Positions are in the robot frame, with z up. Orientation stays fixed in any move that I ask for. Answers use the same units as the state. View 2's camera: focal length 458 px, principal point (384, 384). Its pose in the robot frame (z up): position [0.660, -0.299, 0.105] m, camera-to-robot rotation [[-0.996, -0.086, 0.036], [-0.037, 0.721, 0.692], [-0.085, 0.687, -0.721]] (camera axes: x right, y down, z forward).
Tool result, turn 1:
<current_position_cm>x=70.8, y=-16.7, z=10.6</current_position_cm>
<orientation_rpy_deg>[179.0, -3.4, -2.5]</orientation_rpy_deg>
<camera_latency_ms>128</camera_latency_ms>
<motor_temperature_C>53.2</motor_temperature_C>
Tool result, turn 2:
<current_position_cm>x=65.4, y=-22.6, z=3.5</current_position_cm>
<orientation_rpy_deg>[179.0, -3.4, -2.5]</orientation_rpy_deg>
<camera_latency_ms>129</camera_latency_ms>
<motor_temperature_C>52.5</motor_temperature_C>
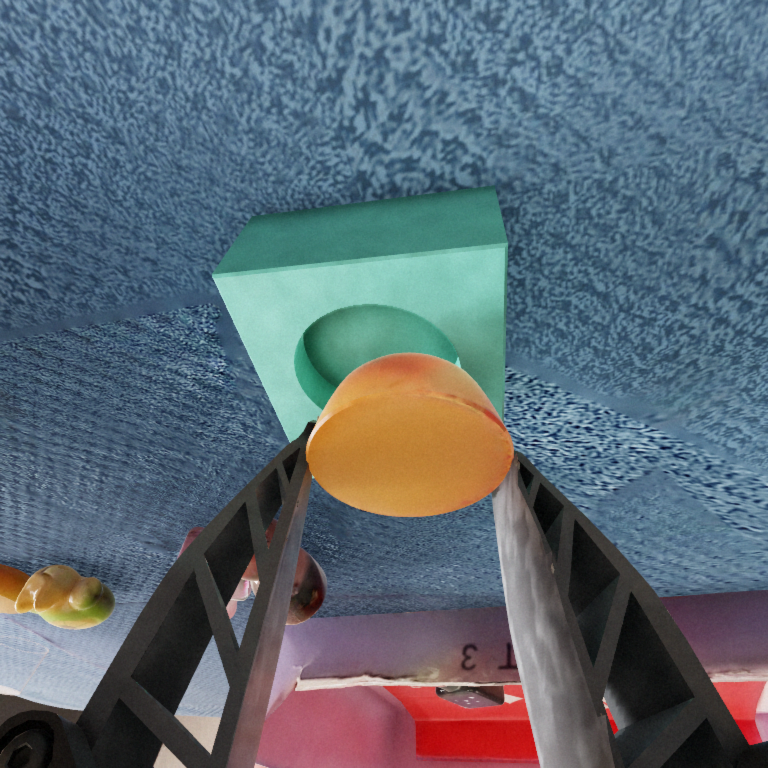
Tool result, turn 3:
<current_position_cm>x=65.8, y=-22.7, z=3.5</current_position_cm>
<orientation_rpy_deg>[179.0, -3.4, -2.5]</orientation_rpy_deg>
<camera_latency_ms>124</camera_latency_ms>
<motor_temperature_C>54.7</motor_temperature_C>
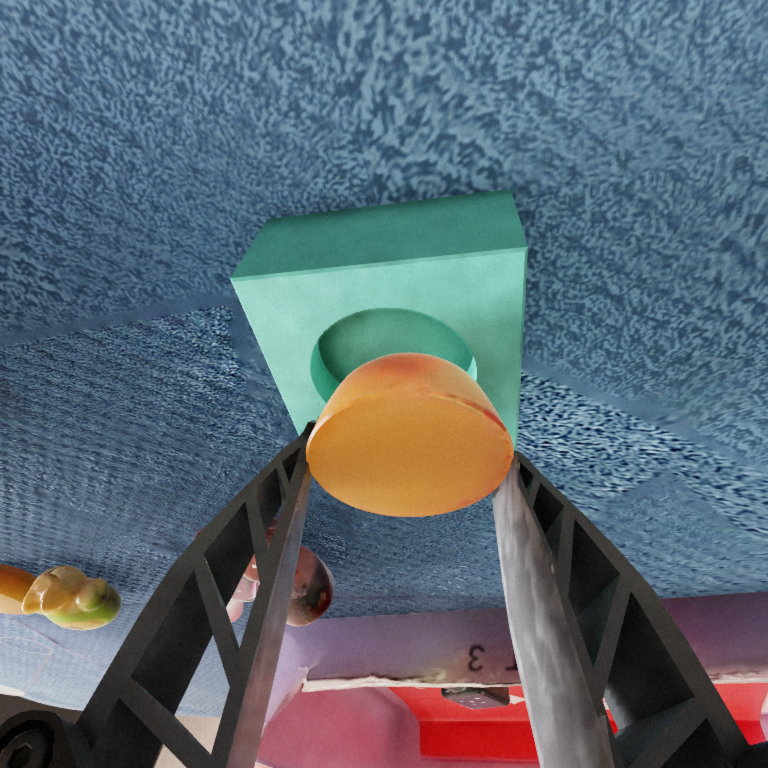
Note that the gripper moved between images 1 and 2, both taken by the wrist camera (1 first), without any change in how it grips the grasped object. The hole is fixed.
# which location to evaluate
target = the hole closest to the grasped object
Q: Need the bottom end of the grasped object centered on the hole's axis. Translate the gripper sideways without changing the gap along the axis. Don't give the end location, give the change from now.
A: x=0.4, y=0.0, z=0.0
